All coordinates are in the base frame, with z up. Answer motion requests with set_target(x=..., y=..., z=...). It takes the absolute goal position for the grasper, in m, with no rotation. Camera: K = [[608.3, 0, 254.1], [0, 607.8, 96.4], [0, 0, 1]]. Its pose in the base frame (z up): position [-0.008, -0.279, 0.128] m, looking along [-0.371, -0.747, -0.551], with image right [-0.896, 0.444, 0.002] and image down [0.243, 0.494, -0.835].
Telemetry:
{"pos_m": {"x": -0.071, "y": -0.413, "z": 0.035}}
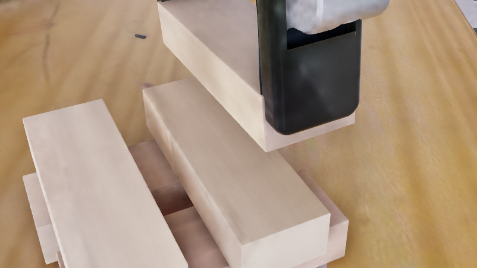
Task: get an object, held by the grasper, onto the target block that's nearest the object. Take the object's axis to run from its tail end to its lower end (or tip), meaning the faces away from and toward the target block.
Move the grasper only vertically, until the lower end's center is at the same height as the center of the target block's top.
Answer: set_target(x=-0.071, y=-0.413, z=0.020)
